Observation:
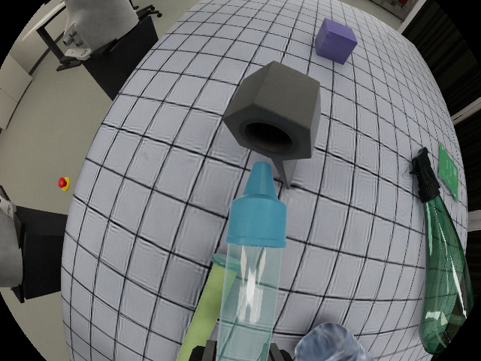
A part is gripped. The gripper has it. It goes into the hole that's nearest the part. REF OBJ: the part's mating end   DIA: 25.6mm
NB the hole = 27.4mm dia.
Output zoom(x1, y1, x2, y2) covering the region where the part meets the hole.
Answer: zoom(130, 80, 350, 300)
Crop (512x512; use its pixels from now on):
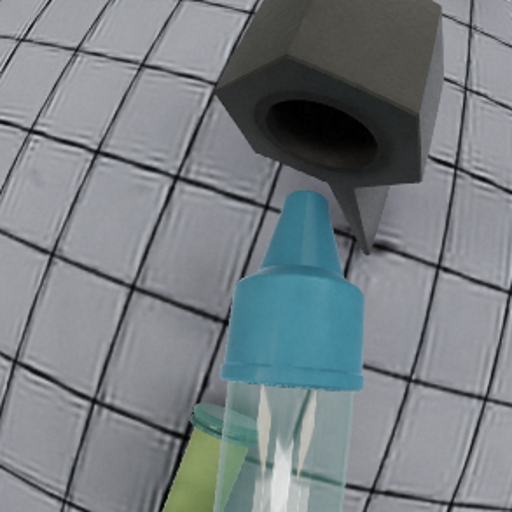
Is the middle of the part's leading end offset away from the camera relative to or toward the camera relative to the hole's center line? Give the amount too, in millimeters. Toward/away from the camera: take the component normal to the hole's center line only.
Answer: away, 18 mm
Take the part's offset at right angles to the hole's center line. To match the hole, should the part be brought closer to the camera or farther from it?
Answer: Closer
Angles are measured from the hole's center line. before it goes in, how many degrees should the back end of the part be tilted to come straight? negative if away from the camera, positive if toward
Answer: -7°
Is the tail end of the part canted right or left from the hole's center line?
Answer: right
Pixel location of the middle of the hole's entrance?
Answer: [320, 137]
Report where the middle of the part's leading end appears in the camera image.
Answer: [306, 198]
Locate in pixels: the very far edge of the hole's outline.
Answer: [312, 161]
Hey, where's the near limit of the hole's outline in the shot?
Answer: [331, 106]
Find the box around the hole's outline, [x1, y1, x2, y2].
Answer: [265, 100, 377, 168]
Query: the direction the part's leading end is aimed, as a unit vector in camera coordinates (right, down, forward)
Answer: [0.11, -0.93, 0.36]
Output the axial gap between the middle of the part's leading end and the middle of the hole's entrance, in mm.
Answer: 9 mm
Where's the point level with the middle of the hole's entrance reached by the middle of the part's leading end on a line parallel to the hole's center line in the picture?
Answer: [317, 169]
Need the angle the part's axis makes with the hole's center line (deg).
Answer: 16 deg
